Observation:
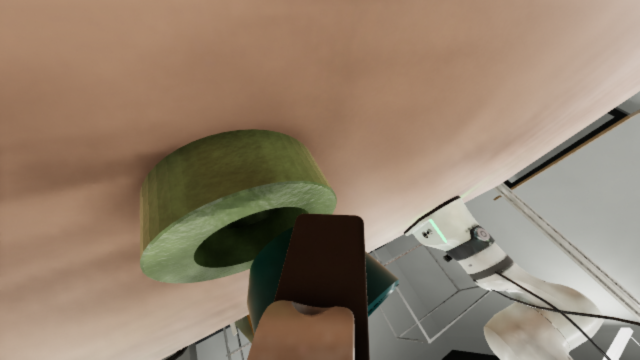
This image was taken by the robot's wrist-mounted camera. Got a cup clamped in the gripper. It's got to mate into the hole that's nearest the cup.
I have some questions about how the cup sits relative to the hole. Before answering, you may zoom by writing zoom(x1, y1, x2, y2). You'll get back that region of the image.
zoom(130, 80, 410, 360)
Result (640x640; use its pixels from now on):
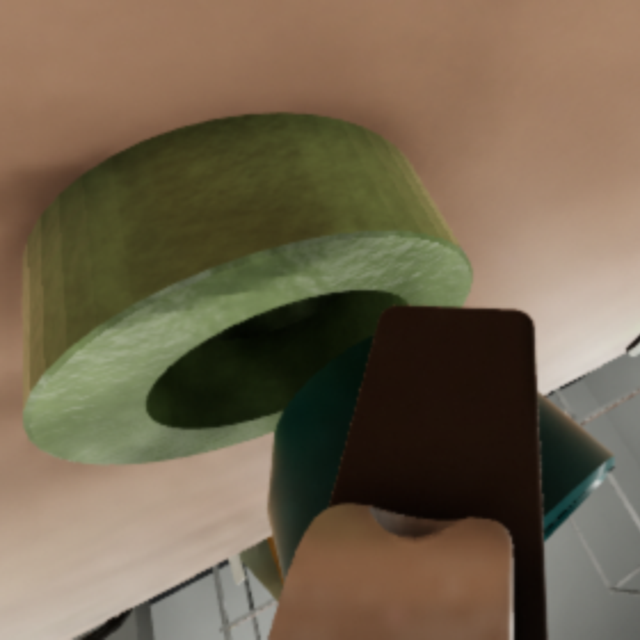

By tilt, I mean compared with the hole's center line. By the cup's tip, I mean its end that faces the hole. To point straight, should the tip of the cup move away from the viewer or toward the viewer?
toward

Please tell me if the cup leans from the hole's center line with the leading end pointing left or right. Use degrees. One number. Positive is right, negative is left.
-10

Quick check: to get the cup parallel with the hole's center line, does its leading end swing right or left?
right
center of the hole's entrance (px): (295, 364)
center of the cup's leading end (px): (365, 393)
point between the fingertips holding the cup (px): (464, 381)
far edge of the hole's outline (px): (313, 398)
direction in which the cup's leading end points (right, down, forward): [-0.59, -0.58, 0.56]
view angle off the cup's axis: 66 degrees
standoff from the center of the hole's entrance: 12.5 mm
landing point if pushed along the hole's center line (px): (347, 346)
